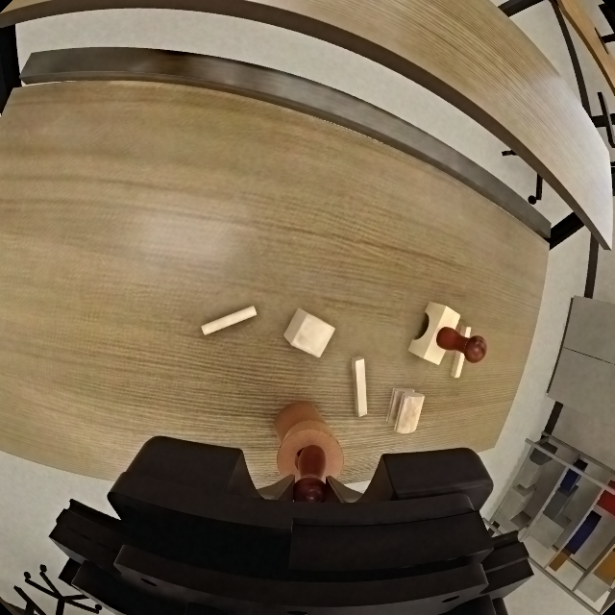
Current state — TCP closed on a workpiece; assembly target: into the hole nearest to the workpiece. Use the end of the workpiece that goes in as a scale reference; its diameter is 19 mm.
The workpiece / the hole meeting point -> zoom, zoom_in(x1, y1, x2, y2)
zoom_in(270, 420, 370, 520)
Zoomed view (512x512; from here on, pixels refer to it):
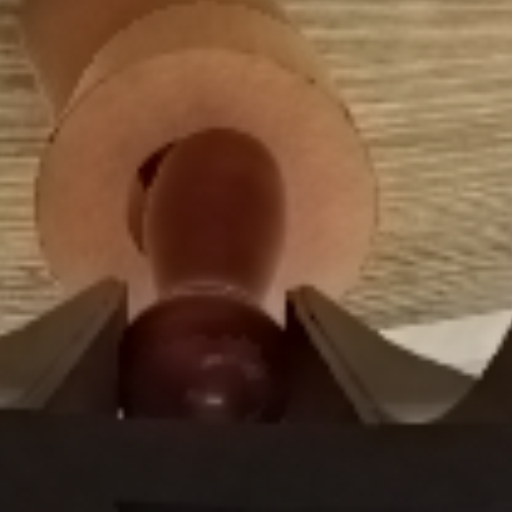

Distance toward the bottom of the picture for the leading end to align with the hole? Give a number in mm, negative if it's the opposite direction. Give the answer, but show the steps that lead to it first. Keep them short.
Leading end at (220,184), hole at (206,210)
Gap along the axis ≈ 1.3 mm
Pushed straight in, it lands at (220,181)
Its miss has a component of 28.6 px toward the top of the picture
Scale that way ≈ 6.6 px/mm
Offset = 28.6 / 6.6 = 4.3 mm
So: +4.3

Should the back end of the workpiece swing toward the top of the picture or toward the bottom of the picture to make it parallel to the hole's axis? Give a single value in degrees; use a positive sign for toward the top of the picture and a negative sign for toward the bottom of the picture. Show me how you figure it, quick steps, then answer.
Leading end at (220,184)
50 mm back along its center line: (210,327)
If it were straight, that would be at (223,288)
The difference has a component of 39.9 px toward the bottom of the picture
At about 8.3 px/mm, that's 39.9 / 8.3 = 4.8 mm
Its back end leans asin(4.8 / 50) = 6° that way, so its leading end points toward the top of the picture
So: +6

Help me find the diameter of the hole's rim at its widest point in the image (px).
161

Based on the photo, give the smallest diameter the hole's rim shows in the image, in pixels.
148

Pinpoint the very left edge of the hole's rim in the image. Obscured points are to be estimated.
(125,209)

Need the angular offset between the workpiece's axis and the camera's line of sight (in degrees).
19

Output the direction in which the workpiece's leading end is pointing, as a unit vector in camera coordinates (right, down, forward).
[0.04, 0.17, 0.98]
